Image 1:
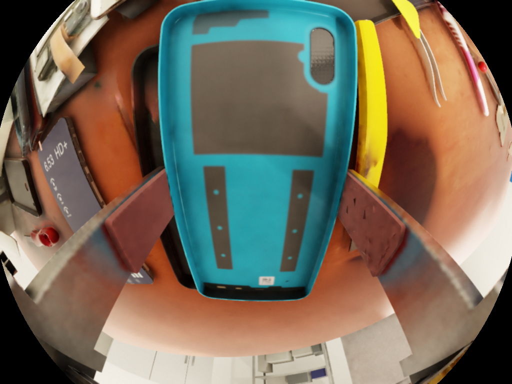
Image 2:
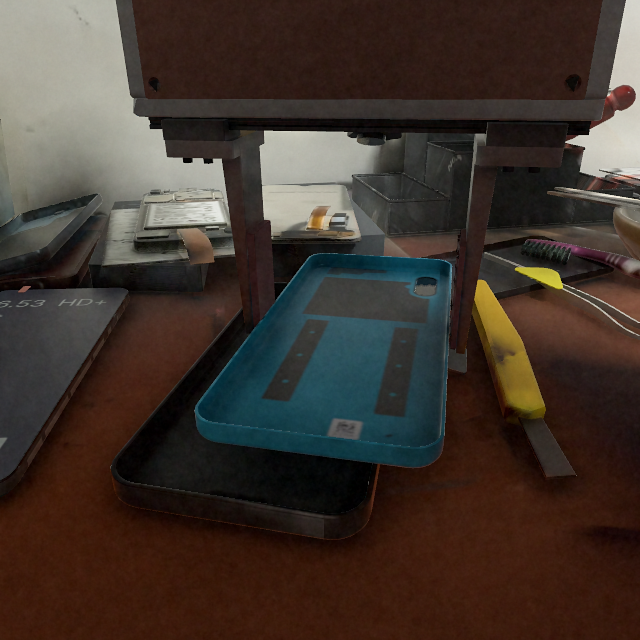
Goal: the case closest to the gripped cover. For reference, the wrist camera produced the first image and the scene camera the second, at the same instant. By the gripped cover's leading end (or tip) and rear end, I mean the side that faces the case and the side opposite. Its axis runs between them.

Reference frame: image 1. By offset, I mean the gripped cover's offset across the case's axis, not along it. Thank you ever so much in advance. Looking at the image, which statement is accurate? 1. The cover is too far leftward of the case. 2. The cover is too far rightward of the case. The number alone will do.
2
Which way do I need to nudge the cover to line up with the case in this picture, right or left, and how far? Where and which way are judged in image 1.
Left, 18.7 mm
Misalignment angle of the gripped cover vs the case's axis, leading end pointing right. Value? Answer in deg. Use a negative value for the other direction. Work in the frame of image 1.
1
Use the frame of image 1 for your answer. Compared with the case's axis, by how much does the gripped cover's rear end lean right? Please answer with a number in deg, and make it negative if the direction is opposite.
-1
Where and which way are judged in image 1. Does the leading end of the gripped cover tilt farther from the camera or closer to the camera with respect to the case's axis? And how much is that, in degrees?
0°
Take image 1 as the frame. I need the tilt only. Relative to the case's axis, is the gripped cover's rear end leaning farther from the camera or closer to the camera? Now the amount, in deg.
0°
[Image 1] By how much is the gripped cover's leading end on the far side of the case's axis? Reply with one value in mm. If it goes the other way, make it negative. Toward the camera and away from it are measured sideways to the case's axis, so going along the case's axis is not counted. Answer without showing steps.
-17.0
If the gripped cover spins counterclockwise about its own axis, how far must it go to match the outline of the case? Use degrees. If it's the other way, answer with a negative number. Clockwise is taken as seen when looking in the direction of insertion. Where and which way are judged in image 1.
1
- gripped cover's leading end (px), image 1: [255, 187]
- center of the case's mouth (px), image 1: [213, 201]
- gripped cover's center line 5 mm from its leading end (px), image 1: [255, 192]
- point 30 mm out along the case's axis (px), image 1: [198, 237]
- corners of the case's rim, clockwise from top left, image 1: [133, 53], [293, 34], [276, 291], [181, 287]
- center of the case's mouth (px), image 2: [297, 359]
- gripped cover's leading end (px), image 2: [355, 335]
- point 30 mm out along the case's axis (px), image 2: [296, 292]
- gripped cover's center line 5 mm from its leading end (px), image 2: [355, 325]
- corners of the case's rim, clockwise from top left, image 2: [265, 281], [406, 292], [362, 518], [102, 477]
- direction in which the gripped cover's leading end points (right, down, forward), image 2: [0.02, 0.91, 0.42]
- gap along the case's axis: 7.7 mm
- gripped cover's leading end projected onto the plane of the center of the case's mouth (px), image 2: [354, 351]
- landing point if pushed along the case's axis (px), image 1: [255, 181]
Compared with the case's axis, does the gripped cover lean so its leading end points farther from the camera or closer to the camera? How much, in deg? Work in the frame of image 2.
0°
